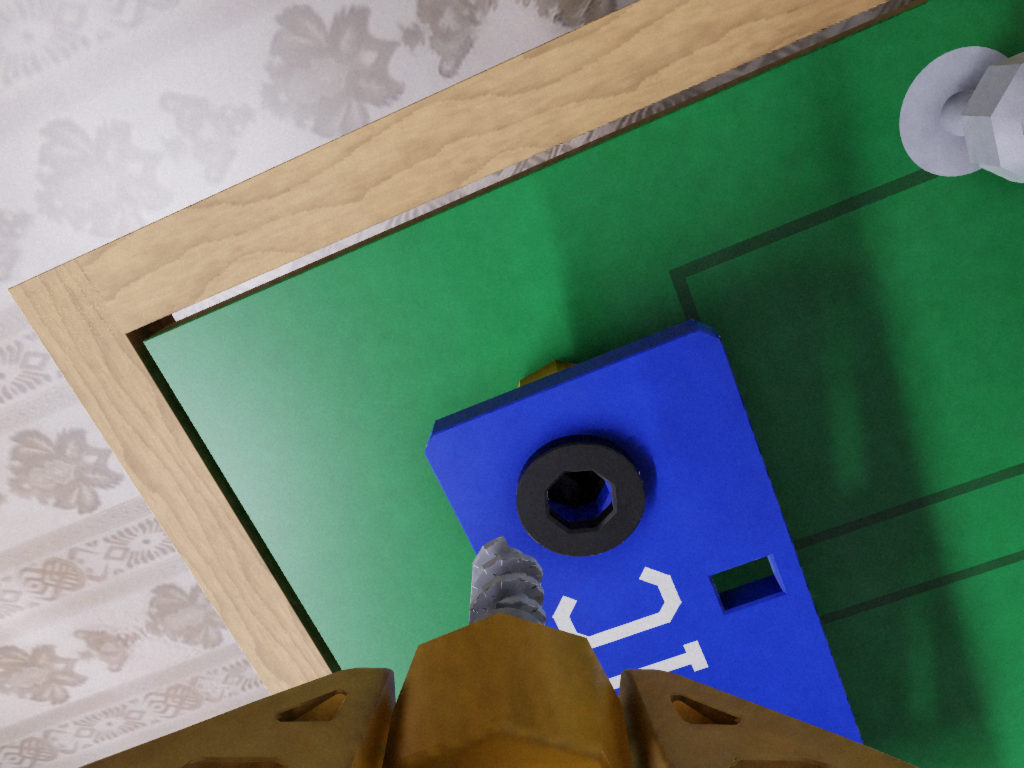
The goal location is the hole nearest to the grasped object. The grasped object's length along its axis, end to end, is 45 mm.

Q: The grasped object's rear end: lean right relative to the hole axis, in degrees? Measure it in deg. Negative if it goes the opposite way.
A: 0.8
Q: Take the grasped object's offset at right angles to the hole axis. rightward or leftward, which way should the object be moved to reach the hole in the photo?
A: rightward
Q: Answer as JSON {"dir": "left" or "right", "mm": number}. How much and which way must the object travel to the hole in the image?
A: {"dir": "right", "mm": 13}
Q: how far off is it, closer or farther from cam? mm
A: closer, 7 mm
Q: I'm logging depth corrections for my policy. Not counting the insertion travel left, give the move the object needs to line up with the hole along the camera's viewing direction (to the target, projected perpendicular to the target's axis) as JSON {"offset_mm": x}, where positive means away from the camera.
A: {"offset_mm": 7}
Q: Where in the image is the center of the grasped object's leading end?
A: x=506, y=563
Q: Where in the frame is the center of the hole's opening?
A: x=580, y=501
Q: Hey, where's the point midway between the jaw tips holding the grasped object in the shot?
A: x=510, y=705
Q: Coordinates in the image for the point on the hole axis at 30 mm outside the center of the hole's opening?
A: x=595, y=599
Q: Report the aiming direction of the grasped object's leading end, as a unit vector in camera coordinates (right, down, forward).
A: [0.00, -0.35, 0.94]
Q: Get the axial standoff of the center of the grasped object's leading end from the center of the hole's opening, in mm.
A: 29 mm
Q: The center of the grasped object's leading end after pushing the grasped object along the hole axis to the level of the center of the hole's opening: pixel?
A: x=509, y=473
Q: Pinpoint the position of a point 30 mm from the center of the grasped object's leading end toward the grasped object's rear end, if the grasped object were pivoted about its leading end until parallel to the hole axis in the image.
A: x=502, y=713
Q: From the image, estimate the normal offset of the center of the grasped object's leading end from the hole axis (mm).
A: 14 mm
